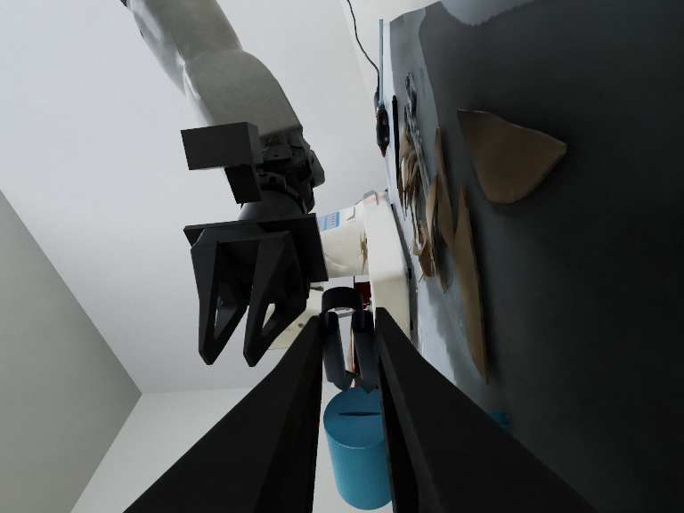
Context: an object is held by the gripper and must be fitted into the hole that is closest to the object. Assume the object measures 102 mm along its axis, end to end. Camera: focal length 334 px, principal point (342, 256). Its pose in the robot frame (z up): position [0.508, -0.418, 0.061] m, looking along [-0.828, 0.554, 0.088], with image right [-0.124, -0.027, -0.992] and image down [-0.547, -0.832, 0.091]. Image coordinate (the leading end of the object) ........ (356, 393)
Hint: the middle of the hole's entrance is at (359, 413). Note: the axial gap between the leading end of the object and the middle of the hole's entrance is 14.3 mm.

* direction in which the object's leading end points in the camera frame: [0.08, 0.60, 0.80]
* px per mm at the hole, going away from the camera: 1.5
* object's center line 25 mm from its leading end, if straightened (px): (351, 355)
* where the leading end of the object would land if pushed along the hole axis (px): (359, 412)
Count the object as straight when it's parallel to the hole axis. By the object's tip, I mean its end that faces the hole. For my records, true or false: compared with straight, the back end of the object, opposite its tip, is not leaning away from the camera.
True
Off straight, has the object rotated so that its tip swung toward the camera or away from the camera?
Away from the camera
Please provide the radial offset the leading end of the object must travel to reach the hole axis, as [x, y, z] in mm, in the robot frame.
[0.4, -0.6, -0.1]
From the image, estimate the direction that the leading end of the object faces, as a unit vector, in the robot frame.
[-1.00, -0.05, 0.05]
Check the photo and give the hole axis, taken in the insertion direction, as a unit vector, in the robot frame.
[-0.84, -0.54, 0.00]
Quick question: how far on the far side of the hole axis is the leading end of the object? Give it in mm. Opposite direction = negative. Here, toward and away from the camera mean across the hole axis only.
1
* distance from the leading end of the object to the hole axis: 1 mm
